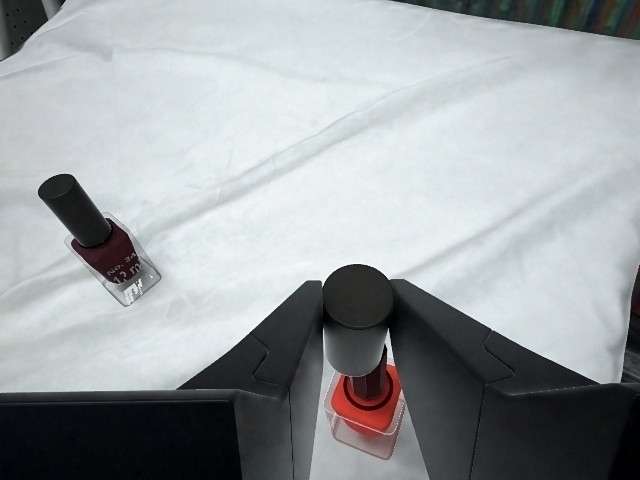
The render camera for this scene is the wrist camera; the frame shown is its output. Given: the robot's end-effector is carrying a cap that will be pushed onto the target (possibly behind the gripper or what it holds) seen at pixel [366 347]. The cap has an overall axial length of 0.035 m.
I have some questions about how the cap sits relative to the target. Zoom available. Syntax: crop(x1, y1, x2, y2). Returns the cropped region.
crop(270, 260, 440, 430)
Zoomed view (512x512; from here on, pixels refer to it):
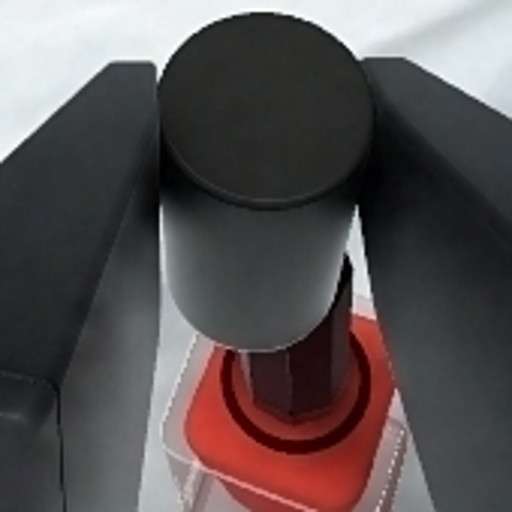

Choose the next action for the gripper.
Swing the cap's back end 4° to the left and 4° away from the viewer, pivoting on its lower end. Move the cap 4.0 mm to the right and 2.9 mm away from the viewer. Then slide it straight on.
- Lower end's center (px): (251, 267)
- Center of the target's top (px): (290, 264)
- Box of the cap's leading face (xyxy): [165, 187, 337, 353]
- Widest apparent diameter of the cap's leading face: 173 px
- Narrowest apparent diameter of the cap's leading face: 164 px
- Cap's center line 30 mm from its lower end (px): (262, 130)
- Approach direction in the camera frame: [0.10, 0.63, 0.77]
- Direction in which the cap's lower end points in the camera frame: [0.04, 0.57, 0.82]
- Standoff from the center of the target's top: 6.2 mm
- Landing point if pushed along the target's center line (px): (253, 293)
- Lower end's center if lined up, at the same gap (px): (289, 237)
